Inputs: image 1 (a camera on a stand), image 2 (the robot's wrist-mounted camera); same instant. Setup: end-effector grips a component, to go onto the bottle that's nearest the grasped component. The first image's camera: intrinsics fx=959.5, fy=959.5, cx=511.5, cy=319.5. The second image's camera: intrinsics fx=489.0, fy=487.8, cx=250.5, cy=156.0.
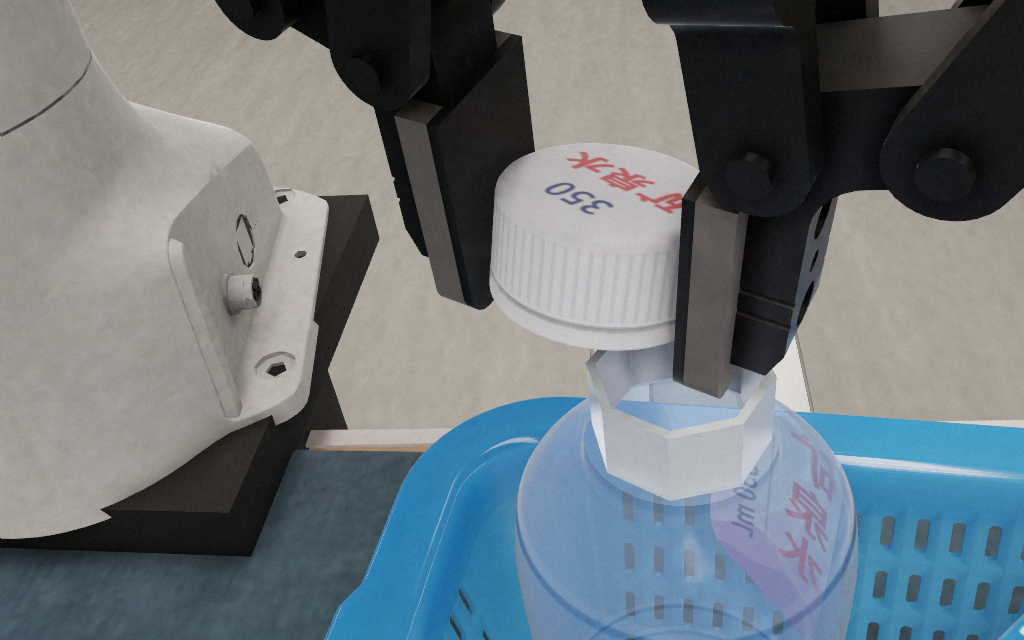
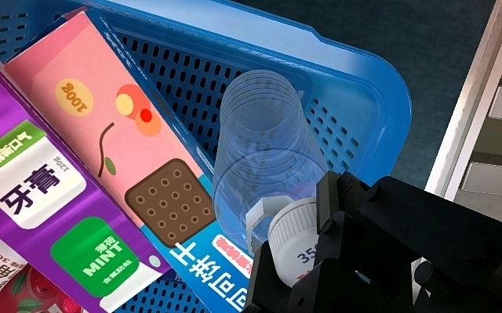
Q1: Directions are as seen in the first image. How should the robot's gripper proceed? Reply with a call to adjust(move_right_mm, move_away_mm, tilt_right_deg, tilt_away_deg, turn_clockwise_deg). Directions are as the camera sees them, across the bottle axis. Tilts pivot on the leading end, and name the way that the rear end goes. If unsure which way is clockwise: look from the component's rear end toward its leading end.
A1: adjust(11.0, -9.6, -9, -7, 0)
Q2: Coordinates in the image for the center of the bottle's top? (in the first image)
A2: x=678, y=369
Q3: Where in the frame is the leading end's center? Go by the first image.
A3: x=599, y=288
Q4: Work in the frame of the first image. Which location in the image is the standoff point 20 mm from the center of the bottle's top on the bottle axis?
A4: x=676, y=260
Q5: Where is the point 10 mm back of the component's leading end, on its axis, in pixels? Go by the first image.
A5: x=605, y=229
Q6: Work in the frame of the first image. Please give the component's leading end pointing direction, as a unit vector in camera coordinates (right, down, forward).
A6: [-0.05, 0.83, 0.55]
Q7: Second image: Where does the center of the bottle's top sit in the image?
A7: x=279, y=239
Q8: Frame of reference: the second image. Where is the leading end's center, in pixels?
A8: x=310, y=230
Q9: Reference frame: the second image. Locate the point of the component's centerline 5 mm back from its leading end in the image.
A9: x=313, y=239
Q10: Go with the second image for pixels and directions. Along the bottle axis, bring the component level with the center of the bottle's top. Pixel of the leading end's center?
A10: x=307, y=218
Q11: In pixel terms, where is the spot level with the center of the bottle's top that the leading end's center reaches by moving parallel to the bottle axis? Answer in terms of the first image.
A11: x=602, y=330
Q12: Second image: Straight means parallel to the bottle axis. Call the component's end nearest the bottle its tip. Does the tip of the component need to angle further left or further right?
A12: Further right
